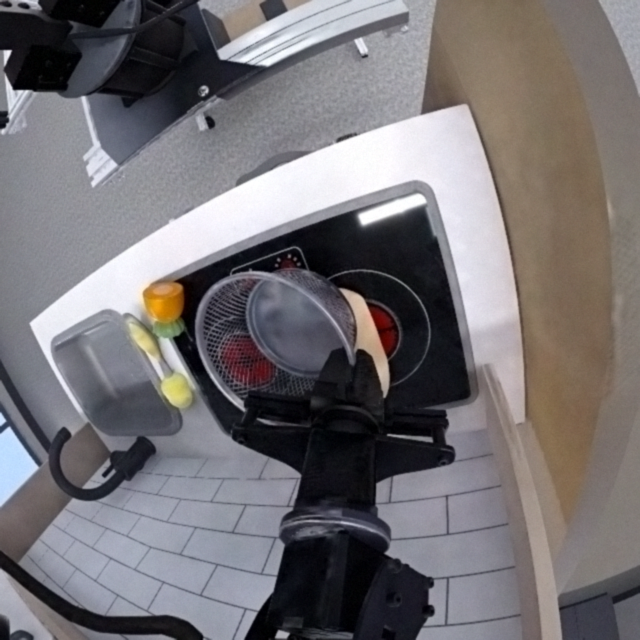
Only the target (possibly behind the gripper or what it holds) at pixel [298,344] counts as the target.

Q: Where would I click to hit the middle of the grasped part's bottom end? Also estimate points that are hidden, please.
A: [300, 324]

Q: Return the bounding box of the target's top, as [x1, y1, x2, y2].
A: [149, 187, 472, 435]

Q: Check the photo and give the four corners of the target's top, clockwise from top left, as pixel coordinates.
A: [149, 291], [422, 187], [472, 399], [227, 435]

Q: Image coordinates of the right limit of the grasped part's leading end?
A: [357, 333]

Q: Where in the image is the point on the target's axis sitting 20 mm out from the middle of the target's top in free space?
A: [291, 356]

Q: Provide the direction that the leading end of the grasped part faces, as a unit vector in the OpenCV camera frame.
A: [0.35, -0.43, 0.83]

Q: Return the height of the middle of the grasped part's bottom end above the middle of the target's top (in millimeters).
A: 32.0 mm

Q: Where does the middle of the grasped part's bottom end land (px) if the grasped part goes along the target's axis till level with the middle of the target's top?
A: [311, 307]

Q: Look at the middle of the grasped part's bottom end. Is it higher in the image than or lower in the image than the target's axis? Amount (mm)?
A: Higher, 35.2 mm

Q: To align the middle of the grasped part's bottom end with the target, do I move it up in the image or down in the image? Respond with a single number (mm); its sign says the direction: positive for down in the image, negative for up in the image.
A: 35.2

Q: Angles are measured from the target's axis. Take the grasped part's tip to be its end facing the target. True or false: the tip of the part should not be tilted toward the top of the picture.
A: True
